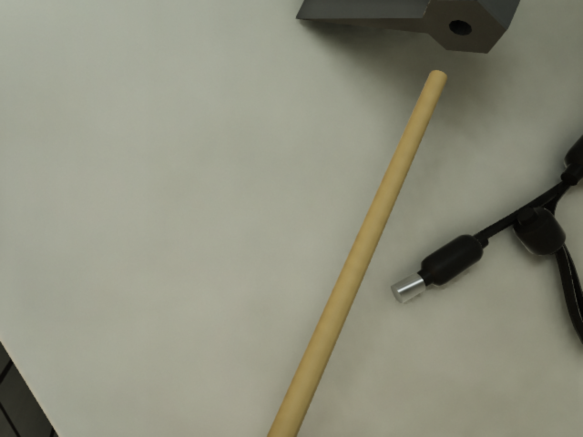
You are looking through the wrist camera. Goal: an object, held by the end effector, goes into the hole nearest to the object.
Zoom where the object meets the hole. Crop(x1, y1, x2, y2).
crop(320, 0, 550, 230)
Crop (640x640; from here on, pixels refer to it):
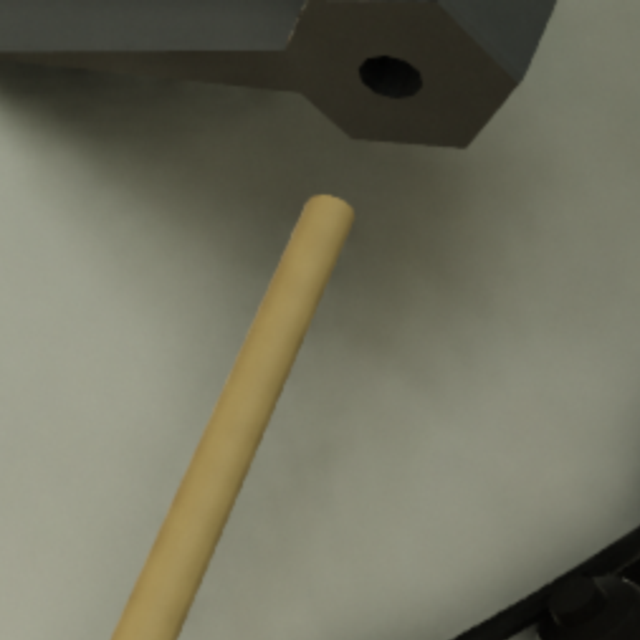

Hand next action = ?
Swing the object's back end 5.2° away from the viewer, pivoting on its leading end. Shift the object 3.9 mm toward the viewer. Then push it straight in.
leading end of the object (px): (330, 211)
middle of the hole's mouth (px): (390, 77)
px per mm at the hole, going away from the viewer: 7.5
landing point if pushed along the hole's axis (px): (377, 103)
